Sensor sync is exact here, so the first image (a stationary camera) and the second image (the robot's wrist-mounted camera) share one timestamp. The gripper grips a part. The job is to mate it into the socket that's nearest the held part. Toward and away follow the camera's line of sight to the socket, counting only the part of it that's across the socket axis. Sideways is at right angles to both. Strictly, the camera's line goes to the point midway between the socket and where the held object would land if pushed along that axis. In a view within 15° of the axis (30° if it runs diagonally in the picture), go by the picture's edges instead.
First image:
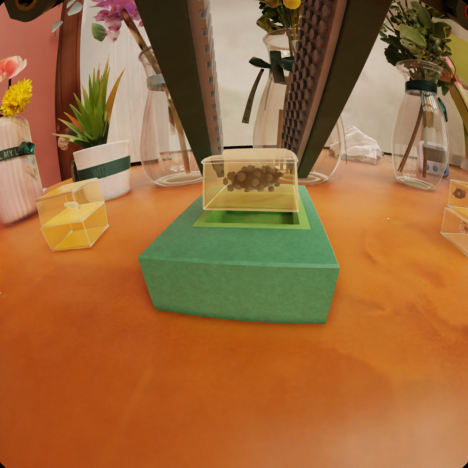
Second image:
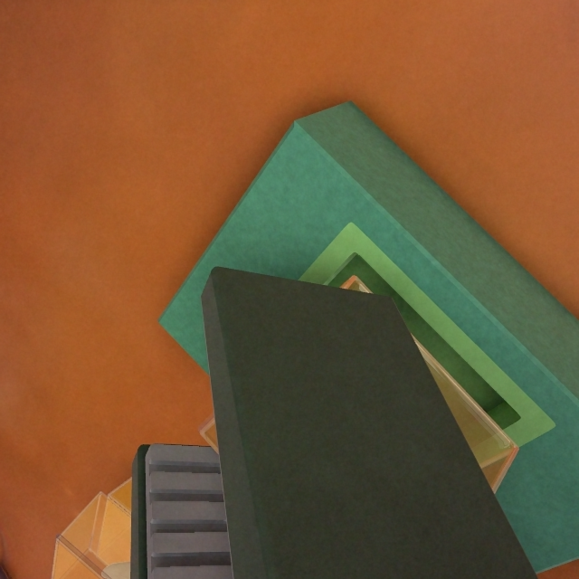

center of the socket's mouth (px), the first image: (255, 206)
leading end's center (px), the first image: (255, 195)
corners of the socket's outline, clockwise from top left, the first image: (225, 194), (293, 194), (299, 224), (203, 222)
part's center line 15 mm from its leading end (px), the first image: (254, 154)
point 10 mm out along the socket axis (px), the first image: (254, 179)
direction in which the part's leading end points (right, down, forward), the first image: [0.06, 0.90, 0.44]
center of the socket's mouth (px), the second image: (371, 385)
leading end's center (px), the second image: (368, 407)
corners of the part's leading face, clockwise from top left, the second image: (247, 375), (355, 272), (521, 447), (379, 519)
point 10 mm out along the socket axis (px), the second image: (344, 422)
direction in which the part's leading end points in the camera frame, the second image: [0.49, -0.39, 0.77]
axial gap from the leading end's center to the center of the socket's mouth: 4 mm
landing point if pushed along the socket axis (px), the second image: (379, 391)
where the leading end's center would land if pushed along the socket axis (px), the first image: (256, 207)
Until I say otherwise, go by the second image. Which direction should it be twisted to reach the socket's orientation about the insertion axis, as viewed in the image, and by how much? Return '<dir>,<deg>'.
counterclockwise,2
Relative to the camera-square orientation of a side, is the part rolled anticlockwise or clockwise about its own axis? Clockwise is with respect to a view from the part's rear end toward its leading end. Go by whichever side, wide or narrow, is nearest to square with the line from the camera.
clockwise
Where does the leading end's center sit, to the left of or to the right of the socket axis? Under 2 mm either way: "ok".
ok
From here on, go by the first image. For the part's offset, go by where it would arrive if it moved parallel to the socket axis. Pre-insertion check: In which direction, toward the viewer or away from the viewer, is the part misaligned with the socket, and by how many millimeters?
Toward the viewer, 2 mm
